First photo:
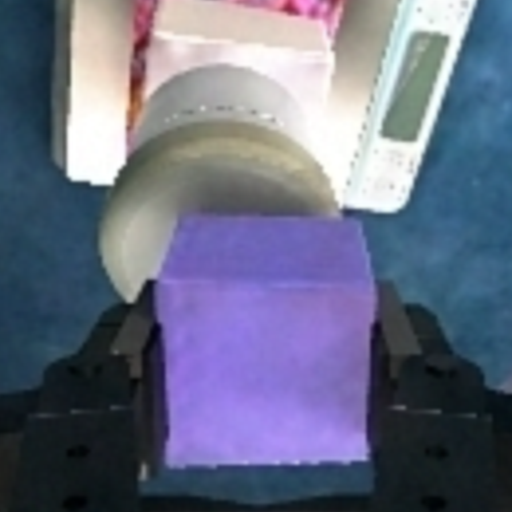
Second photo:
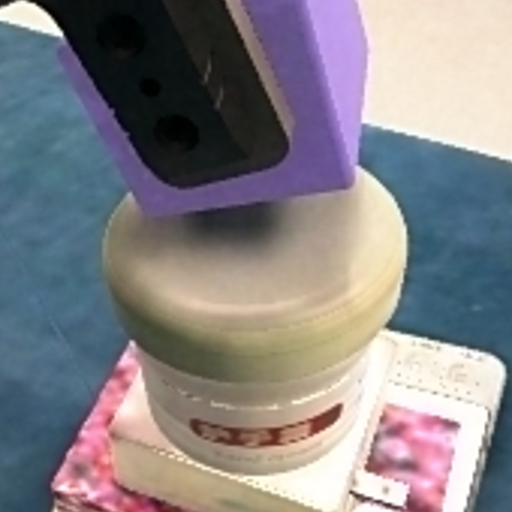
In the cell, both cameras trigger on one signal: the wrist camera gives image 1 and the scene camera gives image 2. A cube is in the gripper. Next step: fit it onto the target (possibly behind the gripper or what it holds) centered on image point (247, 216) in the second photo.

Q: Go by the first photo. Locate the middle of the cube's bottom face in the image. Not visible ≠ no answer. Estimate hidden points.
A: (270, 291)
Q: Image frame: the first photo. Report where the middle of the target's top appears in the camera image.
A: (223, 260)
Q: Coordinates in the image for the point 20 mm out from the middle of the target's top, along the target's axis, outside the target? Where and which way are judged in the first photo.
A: (223, 322)
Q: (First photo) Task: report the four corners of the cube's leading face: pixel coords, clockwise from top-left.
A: (176, 213), (361, 211), (357, 363), (186, 365)
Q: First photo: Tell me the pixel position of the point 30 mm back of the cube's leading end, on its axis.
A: (268, 365)
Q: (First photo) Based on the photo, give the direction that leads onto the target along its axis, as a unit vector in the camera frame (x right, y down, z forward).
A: [-0.08, -0.61, 0.79]
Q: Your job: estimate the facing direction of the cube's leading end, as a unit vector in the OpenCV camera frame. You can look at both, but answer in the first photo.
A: [-0.02, -0.38, 0.92]
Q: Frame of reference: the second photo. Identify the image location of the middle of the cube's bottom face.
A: (258, 136)
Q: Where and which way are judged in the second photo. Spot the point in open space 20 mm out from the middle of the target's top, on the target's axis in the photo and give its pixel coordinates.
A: (244, 122)
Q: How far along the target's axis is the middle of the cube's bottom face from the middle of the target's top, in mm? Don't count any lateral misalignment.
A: 10.5 mm
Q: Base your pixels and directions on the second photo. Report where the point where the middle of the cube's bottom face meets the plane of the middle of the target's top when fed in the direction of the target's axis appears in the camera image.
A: (258, 182)
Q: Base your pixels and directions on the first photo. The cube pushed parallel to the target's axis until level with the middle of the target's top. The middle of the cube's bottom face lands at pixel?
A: (268, 260)
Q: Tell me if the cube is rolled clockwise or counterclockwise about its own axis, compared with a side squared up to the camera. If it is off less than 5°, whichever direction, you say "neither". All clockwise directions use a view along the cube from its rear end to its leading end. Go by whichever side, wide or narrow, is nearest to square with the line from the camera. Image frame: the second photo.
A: clockwise
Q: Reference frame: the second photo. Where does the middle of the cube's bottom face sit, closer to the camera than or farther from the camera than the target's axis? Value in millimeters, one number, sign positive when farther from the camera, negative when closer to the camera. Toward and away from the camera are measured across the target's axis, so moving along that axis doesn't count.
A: 9.8
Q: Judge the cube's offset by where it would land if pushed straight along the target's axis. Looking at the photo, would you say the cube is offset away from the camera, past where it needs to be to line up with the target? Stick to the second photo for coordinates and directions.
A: Yes
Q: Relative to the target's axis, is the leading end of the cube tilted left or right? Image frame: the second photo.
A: right
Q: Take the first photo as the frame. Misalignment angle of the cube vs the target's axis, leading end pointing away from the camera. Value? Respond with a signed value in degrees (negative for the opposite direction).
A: 15
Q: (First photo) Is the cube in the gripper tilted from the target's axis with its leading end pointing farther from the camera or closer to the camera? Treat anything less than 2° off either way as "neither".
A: farther
